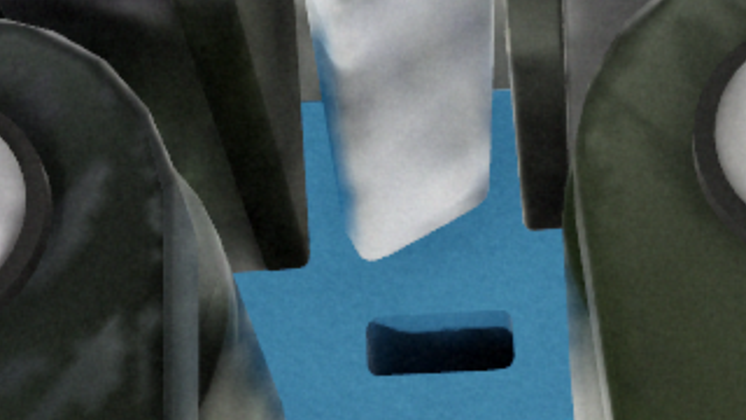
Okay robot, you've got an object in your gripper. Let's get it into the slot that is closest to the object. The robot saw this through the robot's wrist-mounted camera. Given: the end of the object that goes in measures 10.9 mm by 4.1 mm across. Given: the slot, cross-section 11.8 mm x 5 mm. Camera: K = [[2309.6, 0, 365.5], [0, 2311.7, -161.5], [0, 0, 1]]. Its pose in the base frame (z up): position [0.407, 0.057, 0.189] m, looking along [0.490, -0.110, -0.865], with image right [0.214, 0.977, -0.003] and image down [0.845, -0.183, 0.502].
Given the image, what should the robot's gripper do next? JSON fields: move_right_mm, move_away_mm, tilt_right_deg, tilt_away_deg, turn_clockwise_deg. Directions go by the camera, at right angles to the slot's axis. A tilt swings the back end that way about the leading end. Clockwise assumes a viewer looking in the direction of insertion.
{"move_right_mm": 0.1, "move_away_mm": 0.4, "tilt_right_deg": -1, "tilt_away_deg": -1, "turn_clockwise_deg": 27}

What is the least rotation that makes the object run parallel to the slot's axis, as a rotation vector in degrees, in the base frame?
[0, 1, 1]

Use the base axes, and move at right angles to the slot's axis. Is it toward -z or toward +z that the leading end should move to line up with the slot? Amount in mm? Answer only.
0.4 mm -z

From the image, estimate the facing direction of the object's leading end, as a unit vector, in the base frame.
[0.88, -0.12, -0.46]

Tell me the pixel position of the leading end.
x=416, y=212

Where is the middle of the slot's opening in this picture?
x=439, y=342

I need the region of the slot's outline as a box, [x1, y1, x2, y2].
[365, 309, 515, 376]

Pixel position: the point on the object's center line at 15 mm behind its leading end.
x=404, y=118

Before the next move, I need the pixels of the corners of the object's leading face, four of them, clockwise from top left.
x=339, y=223, x=465, y=155, x=493, y=200, x=366, y=269

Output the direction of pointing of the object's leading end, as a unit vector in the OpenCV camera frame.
[0.07, 0.54, 0.84]

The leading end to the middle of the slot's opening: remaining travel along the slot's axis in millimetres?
28.1 mm

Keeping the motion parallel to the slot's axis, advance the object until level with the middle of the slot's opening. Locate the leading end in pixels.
x=438, y=347

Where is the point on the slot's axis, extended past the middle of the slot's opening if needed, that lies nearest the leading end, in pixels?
x=417, y=206
